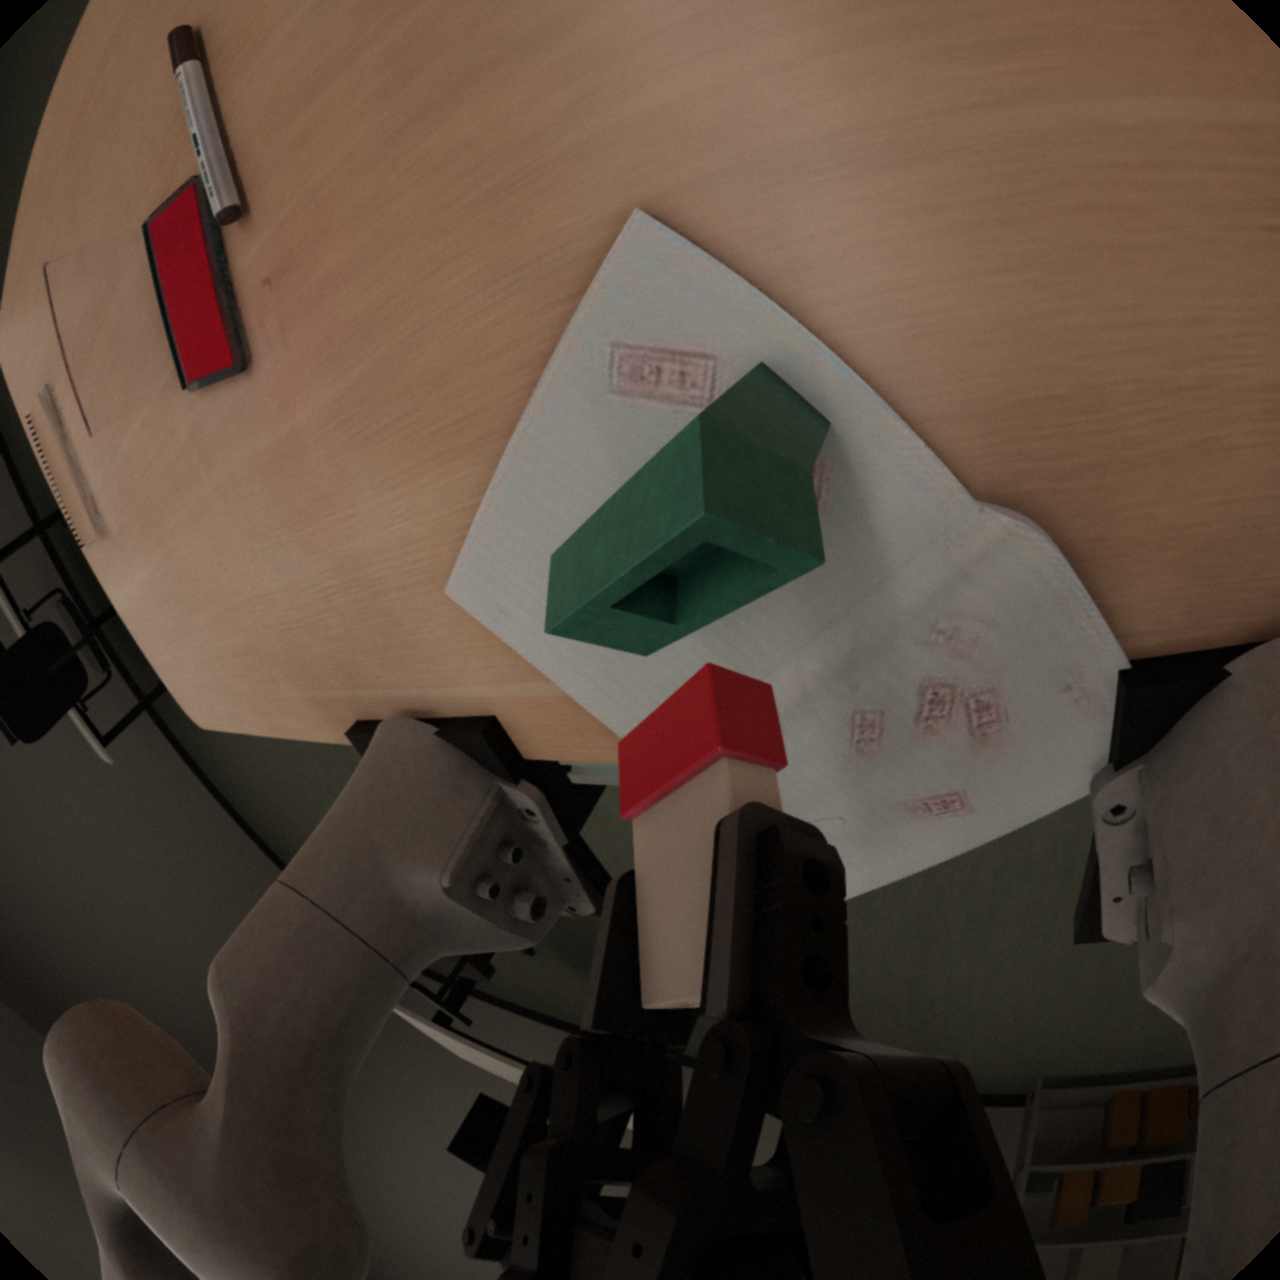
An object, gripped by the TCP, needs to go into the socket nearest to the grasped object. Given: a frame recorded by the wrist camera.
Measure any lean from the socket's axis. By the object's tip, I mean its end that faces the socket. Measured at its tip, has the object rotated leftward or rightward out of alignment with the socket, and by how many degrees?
Leftward, 5°
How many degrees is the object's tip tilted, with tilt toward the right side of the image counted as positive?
-5°
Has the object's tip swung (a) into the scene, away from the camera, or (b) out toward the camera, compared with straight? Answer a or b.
a
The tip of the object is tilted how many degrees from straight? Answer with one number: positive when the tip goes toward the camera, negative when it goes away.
-18°
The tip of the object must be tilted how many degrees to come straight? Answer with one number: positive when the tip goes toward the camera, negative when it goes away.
+18°
